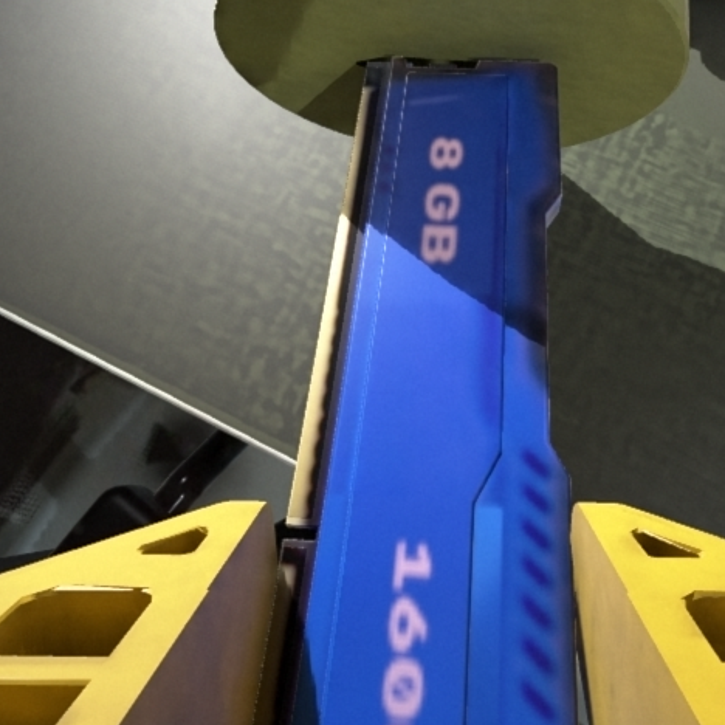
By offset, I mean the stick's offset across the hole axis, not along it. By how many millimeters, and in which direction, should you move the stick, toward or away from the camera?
6 mm away from the camera

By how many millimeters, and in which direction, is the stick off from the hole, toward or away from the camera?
6 mm toward the camera

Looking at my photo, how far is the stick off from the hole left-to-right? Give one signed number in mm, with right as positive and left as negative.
+2 mm

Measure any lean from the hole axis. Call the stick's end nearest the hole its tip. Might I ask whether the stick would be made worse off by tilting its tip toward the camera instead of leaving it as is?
No

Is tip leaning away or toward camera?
away

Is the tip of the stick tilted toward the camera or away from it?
away
